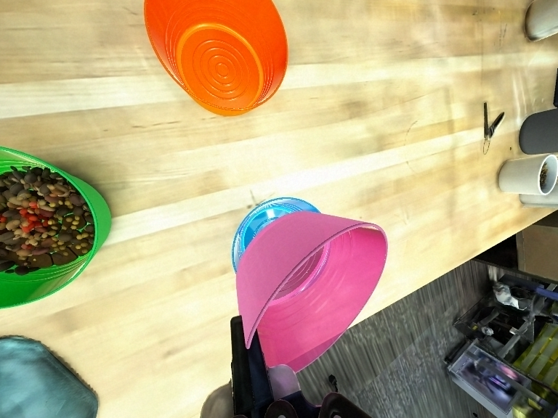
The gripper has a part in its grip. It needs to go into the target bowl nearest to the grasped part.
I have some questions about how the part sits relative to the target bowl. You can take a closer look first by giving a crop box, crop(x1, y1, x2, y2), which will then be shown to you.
crop(130, 130, 400, 400)
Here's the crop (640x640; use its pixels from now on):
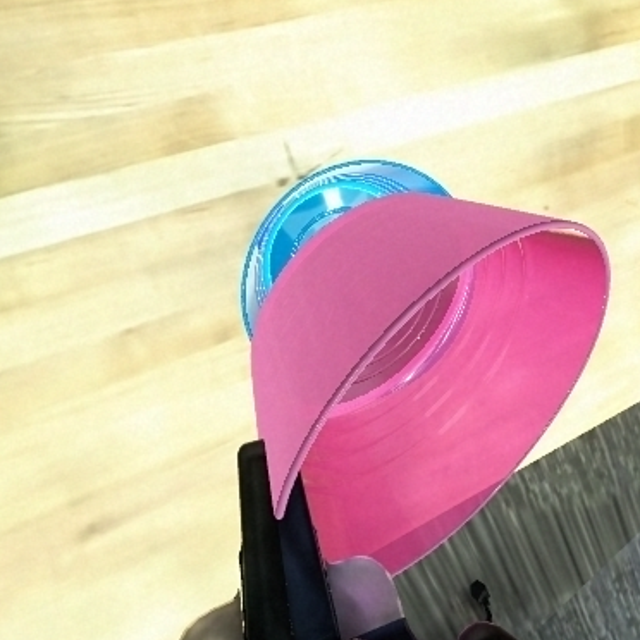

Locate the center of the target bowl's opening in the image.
[369, 285]

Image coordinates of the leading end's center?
[374, 309]

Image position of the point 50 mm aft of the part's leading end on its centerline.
[479, 418]

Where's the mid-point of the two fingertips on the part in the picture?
[265, 460]

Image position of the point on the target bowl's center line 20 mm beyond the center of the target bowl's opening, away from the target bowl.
[385, 300]

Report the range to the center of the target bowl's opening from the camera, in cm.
20.4 cm

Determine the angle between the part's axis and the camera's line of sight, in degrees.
53 degrees

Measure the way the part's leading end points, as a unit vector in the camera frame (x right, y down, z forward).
[-0.53, -0.38, 0.76]

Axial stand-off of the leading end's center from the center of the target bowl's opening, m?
0.0439 m

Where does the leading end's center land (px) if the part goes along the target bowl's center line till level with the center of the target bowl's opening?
[340, 272]

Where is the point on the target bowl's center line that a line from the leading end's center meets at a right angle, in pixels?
[410, 324]

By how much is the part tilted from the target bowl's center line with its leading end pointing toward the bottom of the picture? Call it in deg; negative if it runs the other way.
-16

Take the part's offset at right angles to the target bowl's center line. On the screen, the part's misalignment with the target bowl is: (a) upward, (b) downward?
(a) upward

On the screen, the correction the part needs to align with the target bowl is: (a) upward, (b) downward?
(b) downward

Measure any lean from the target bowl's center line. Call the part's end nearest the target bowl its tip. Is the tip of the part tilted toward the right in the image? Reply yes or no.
no
